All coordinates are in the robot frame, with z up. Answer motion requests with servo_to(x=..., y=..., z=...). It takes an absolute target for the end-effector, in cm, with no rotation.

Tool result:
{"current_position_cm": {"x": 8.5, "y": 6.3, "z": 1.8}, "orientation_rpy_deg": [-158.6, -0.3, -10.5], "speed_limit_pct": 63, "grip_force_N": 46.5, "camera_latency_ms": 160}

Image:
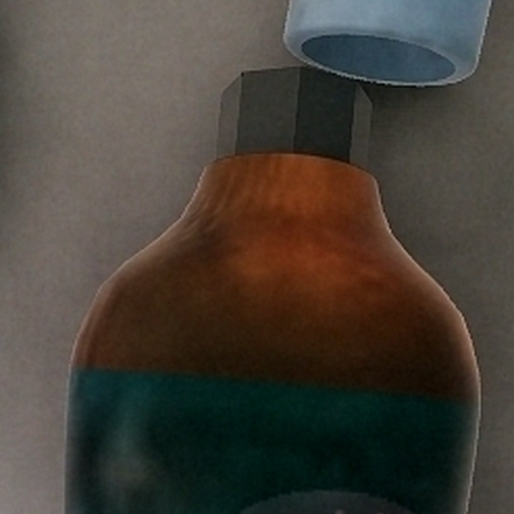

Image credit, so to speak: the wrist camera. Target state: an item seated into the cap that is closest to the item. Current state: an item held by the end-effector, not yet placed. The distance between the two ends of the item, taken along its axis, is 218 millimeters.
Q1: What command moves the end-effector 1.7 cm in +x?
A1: servo_to(x=10.2, y=6.3, z=1.8)
